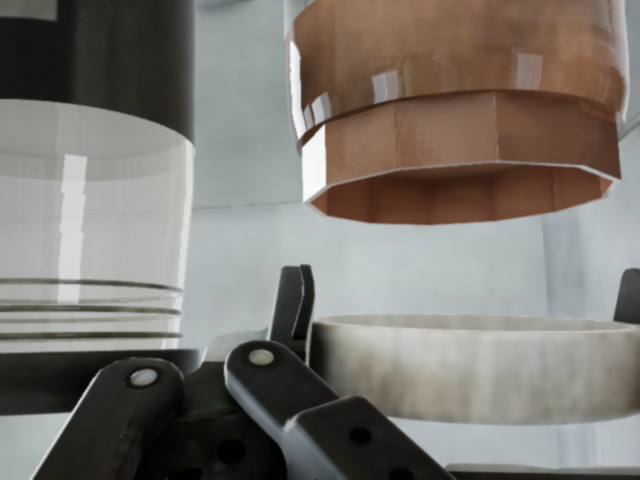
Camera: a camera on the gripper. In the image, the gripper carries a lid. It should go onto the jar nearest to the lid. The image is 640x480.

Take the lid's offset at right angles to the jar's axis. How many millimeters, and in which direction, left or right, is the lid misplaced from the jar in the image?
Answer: 1.1 mm, right
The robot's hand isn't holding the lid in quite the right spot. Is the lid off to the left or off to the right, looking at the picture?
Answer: It's off to the right.
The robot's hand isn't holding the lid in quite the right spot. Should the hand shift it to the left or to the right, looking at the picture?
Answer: It should shift it to the left.
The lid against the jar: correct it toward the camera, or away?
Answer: toward the camera
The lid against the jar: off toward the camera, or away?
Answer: away
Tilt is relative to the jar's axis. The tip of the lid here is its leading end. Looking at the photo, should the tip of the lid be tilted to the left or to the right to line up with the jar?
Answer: To the left.
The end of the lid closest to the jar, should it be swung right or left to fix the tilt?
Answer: It should be swung left.
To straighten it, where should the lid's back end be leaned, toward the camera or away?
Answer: It should be leaned toward the camera.
